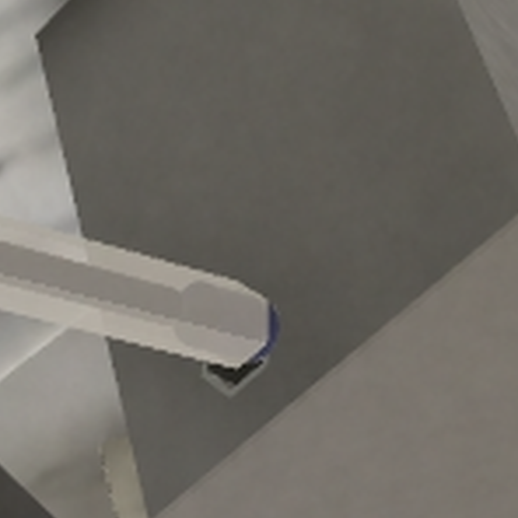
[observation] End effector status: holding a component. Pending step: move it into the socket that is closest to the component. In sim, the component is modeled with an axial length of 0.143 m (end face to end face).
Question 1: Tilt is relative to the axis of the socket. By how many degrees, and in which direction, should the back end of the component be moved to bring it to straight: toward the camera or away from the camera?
10°, away from the camera
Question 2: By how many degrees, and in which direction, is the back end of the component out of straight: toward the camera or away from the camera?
10°, toward the camera
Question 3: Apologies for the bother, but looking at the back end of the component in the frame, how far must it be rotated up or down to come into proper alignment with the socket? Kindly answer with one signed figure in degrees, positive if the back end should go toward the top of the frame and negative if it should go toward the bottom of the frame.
+7°
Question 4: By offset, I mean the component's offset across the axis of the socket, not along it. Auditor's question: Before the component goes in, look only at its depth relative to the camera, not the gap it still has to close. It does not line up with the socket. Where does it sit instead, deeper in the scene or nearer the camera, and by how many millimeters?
Nearer the camera, 13.2 mm
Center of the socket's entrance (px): [237, 344]
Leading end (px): [255, 329]
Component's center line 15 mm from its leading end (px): [139, 298]
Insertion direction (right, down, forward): [0.81, 0.41, 0.41]
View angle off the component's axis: 42°
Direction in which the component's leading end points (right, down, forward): [0.78, 0.27, 0.57]
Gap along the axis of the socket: 9.2 mm
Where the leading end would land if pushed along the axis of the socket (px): [329, 364]
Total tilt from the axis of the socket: 12°
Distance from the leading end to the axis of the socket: 13.4 mm
